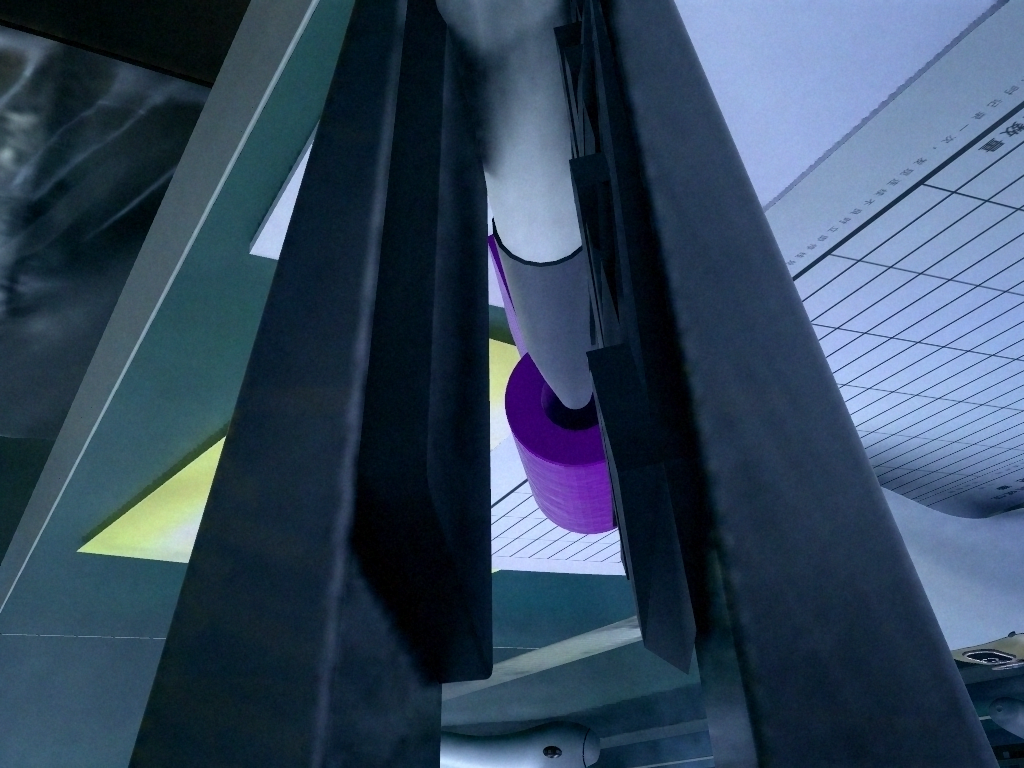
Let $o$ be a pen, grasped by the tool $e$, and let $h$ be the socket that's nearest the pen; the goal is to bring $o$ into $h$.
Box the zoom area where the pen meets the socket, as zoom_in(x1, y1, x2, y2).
zoom_in(480, 270, 770, 560)
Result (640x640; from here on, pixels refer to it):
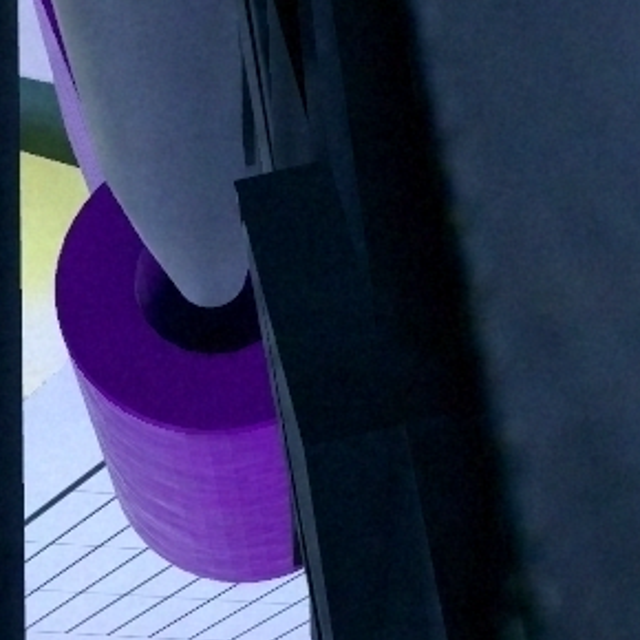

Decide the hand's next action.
Shift the pen 6 mm away from the camera. Then guide it straight in.

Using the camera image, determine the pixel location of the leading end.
(211, 277)

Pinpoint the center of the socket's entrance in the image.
(214, 279)

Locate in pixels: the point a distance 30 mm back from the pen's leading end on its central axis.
(174, 75)

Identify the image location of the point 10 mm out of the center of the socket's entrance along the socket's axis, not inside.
(205, 223)

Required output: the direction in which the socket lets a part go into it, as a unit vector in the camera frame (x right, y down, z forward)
[0.12, 0.40, 0.91]

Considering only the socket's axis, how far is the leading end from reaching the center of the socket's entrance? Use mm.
14 mm

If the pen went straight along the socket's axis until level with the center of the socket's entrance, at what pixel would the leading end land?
(223, 351)
